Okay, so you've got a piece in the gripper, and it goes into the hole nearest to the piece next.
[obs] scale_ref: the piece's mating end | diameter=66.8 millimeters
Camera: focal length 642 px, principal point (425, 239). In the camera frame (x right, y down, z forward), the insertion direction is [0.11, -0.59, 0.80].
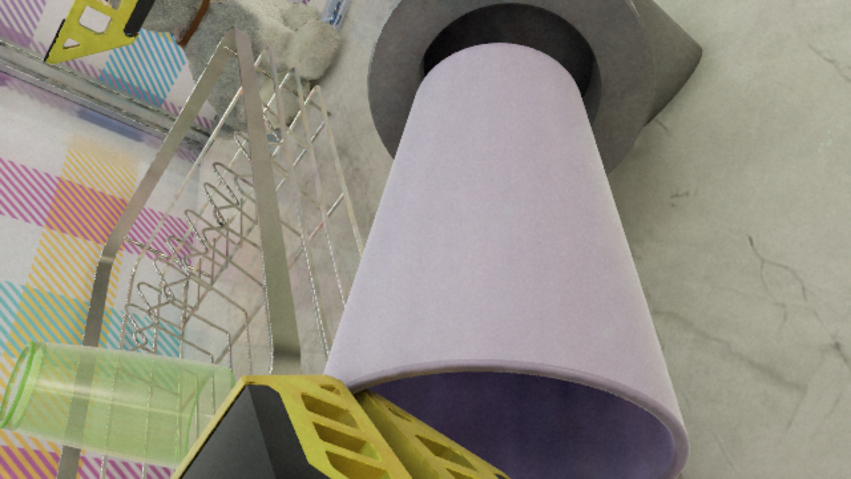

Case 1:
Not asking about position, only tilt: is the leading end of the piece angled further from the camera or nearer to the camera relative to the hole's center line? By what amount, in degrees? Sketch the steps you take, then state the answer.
If it were straight, the piece would be seen about 26° from end-on
It's seen about 38° from end-on
Its back end leans 38 - 26 = 12° further from the camera, so its leading end points nearer to the camera
Answer: nearer, 12°
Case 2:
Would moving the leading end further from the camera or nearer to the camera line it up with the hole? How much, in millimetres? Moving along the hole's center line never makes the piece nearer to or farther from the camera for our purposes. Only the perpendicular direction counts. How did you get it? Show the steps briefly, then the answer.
Leading end at (496, 114), hole at (506, 97)
Gap along the axis ≈ 8.8 mm
Pushed straight in, it lands at (497, 104)
Its miss has a component of 7.1 px further from the camera
Scale that way ≈ 2.49 px/mm
Offset = 7.1 / 2.49 = 2.9 mm
Answer: nearer, 2.9 mm
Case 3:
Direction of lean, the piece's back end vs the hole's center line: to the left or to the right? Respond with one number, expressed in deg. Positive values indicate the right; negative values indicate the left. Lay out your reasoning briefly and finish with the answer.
Leading end at (496, 114)
50 mm back along its center line: (495, 214)
If it were straight, that would be at (493, 187)
The difference has a component of 3.0 px to the right
At about 3.26 px/mm, that's 3.0 / 3.26 = 0.9 mm
Its back end leans asin(0.9 / 50) = 1° that way, so its leading end points to the left
Answer: 1
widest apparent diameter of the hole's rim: 187 px
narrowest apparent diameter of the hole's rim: 172 px
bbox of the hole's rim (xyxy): [415, 3, 601, 176]
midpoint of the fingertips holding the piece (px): (332, 399)
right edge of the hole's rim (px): (600, 98)
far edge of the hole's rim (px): (503, 176)
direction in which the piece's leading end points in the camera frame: [0.08, -0.76, 0.65]
